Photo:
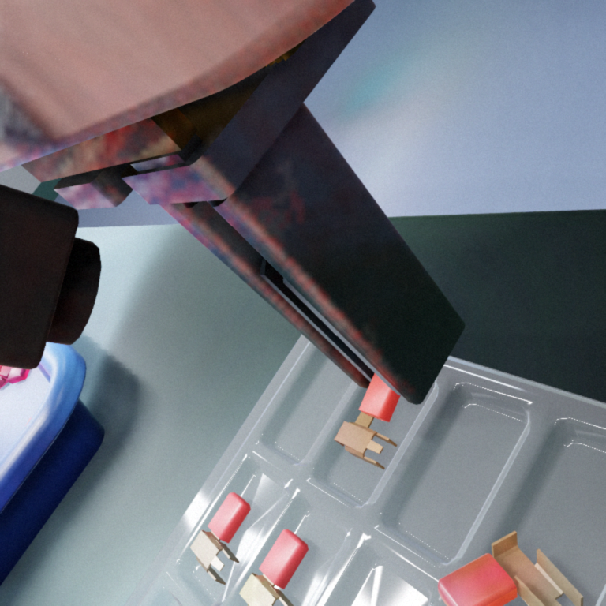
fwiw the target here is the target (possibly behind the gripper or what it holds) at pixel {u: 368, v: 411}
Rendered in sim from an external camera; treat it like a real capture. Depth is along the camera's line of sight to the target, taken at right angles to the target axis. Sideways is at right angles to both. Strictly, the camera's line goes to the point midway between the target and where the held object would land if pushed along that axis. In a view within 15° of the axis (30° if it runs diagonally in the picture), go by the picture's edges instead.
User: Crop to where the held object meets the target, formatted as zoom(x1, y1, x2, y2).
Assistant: zoom(350, 320, 510, 480)
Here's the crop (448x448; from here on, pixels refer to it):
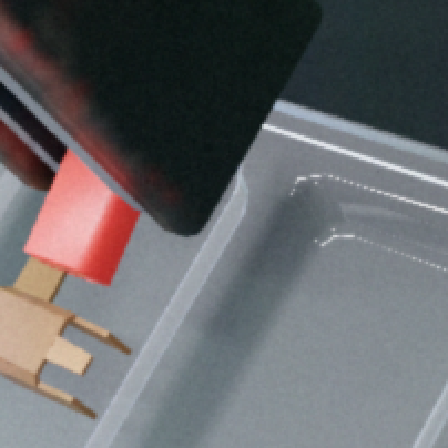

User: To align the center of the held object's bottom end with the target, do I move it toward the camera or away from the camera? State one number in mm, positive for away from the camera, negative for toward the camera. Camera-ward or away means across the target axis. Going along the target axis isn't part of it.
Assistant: +7.5

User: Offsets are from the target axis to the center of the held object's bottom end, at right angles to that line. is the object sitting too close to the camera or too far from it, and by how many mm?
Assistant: too close to the camera, 7.5 mm

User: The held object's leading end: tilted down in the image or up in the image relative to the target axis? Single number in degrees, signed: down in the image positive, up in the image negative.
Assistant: -7

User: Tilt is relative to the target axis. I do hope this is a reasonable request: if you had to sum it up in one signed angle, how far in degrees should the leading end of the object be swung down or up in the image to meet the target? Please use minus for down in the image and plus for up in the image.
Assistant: -7°

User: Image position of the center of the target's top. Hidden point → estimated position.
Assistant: [51, 256]

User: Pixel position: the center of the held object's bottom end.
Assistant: [108, 218]

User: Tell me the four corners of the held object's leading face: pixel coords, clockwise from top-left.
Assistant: [101, 148], [169, 166], [116, 292], [49, 268]

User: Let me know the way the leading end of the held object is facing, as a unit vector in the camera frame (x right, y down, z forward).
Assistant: [0.69, 0.45, 0.56]

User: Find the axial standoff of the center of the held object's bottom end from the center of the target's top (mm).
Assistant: 5.1 mm

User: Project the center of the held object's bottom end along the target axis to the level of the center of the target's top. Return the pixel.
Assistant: [141, 246]
